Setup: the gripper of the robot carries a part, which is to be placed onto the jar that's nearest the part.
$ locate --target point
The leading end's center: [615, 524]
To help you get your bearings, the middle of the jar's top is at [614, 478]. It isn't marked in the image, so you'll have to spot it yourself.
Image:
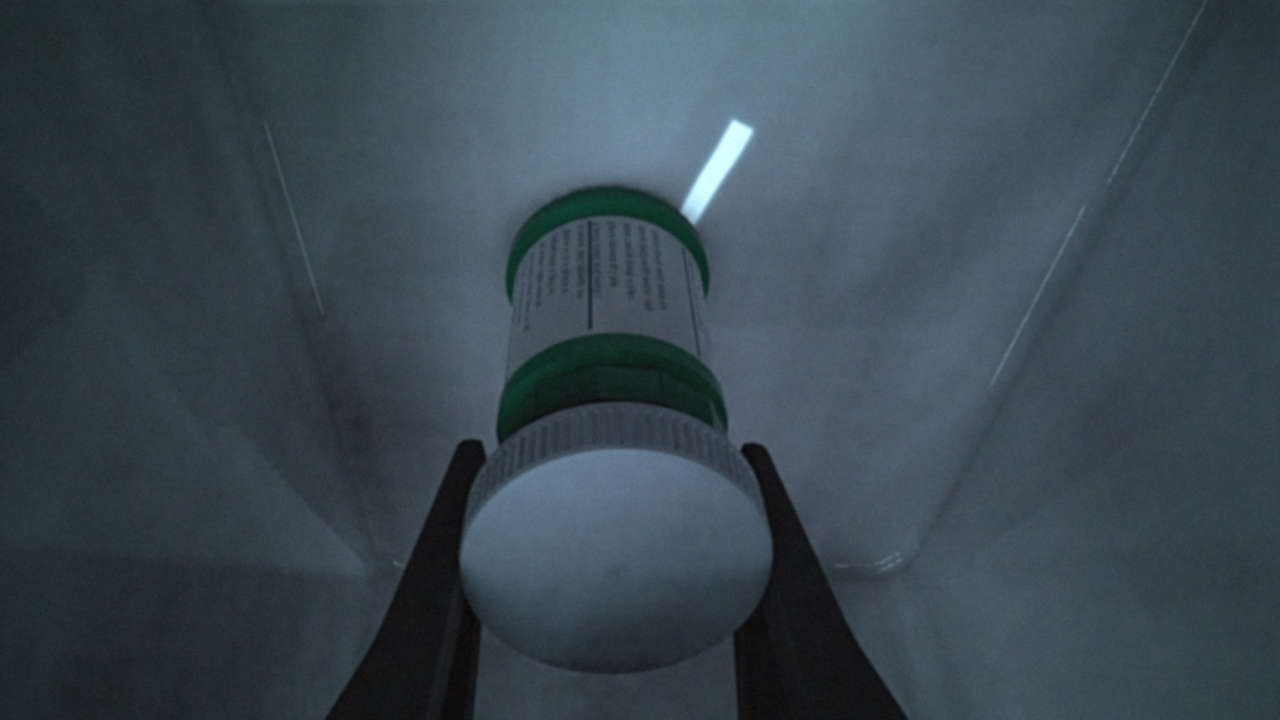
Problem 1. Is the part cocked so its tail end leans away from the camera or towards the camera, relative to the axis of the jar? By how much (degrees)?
Towards, 13°

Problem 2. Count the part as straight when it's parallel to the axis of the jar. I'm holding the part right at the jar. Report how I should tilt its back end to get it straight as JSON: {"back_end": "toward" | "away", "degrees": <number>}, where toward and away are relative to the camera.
{"back_end": "away", "degrees": 13}

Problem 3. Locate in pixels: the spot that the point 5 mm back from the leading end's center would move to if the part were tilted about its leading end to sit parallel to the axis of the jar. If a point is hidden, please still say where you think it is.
[616, 556]

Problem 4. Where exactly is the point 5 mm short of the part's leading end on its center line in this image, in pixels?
[616, 550]

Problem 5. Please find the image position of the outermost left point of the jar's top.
[495, 483]

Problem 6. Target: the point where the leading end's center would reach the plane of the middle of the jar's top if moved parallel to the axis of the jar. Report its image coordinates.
[614, 471]

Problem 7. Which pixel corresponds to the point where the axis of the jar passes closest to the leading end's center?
[615, 531]

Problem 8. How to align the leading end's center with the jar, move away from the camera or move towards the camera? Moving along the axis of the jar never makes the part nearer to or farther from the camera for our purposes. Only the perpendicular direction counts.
Away

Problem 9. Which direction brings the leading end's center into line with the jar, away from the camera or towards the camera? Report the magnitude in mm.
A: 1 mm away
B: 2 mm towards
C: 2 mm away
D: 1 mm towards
C

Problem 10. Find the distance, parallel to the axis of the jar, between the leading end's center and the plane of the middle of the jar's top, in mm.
9 mm

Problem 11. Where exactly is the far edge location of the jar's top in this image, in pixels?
[616, 544]
